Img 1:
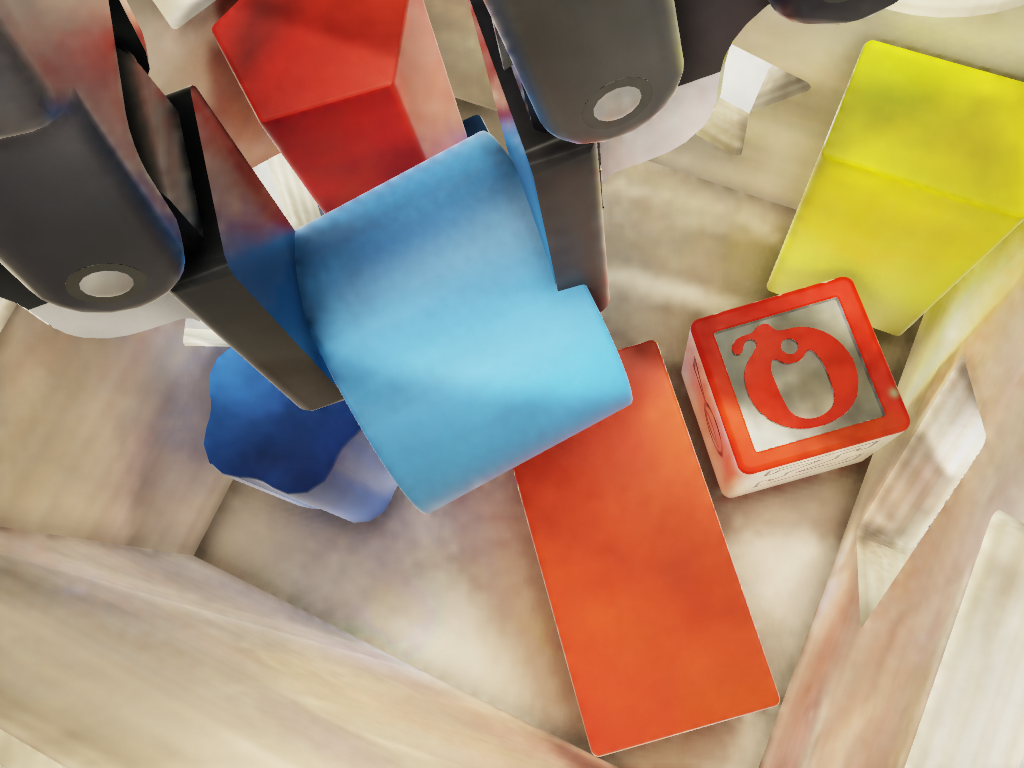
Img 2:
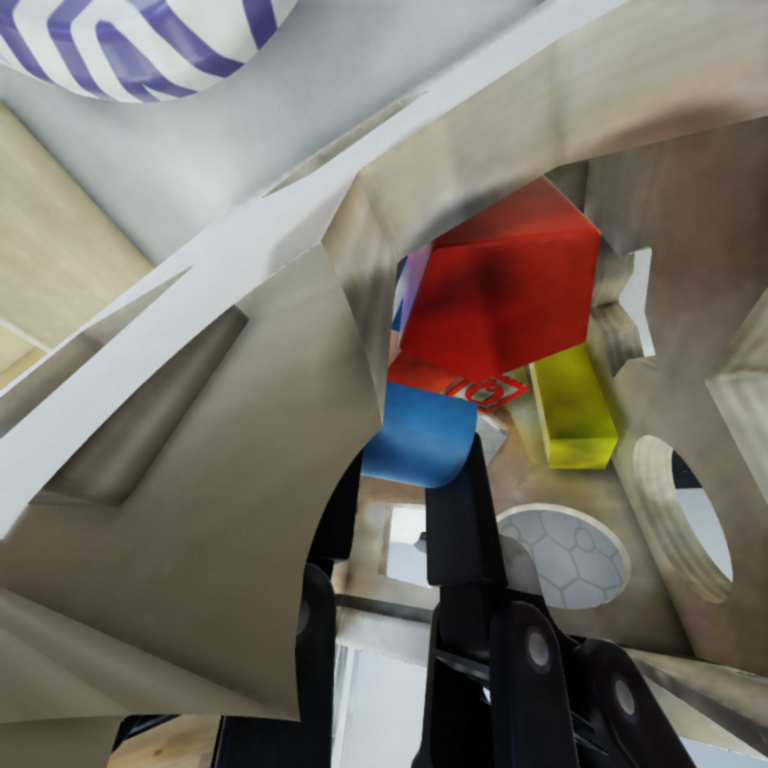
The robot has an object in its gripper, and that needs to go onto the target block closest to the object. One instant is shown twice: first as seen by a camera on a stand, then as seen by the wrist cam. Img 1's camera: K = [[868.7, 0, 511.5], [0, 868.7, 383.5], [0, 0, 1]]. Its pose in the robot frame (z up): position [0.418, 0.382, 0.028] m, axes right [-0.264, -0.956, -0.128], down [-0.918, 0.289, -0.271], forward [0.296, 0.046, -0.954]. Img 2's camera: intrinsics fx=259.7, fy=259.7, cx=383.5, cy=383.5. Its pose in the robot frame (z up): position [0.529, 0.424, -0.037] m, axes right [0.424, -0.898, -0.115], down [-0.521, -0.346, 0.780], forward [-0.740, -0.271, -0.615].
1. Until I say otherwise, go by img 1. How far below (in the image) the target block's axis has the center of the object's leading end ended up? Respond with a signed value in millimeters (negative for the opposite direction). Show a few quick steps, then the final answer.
Leading end at (455, 321), target block at (626, 535)
Gap along the axis ≈ 36.0 mm
Pushed straight on, it lands at (495, 392)
Its miss has a component of 146.2 px toward the top of the picture
Scale that way ≈ 5.88 px/mm
Offset = 146.2 / 5.88 = 24.9 mm
Answer: -24.9
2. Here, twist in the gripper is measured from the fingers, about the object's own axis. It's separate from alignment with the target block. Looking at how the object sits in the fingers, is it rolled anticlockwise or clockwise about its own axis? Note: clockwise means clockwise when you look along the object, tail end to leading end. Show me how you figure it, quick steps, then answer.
Across its leading end, its midline runs from (355, 376) to (556, 268)
Square in the fingers, that would run from (348, 357) to (564, 286)
So it's rolled about 11° anticlockwise
Answer: Anticlockwise
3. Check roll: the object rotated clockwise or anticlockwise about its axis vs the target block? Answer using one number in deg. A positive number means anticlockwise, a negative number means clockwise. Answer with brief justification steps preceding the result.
Across its leading end, its midline runs from (355, 376) to (556, 268)
Matched to the target block, that would run from (347, 354) to (565, 288)
So it's rolled about 12° anticlockwise
Answer: 12
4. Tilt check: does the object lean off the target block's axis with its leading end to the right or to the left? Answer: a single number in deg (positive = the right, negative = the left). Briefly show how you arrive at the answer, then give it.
Leading end at (455, 321)
10 mm back along its center line: (442, 298)
If it were straight, that would be at (440, 294)
The difference has a component of 2.4 px to the right
At about 8.01 px/mm, that's 2.4 / 8.01 = 0.3 mm
Its tail end leans asin(0.3 / 10) = 2° that way, so its leading end points to the left
Answer: -2
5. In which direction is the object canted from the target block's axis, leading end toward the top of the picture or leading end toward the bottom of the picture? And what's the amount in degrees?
Up, 3°
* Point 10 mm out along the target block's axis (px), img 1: (626, 528)
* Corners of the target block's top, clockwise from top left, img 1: (488, 386), (656, 335), (785, 706), (592, 760)
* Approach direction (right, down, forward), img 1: [0.13, 0.27, 0.95]
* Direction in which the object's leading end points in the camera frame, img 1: [0.10, 0.22, 0.97]
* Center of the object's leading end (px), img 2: (400, 423)
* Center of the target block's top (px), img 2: (403, 393)
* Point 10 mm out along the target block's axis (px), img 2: (401, 410)
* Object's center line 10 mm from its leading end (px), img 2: (397, 453)
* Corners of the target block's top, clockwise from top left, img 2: (406, 343), (467, 370), (400, 427), (354, 411)
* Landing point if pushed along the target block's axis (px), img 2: (407, 346)
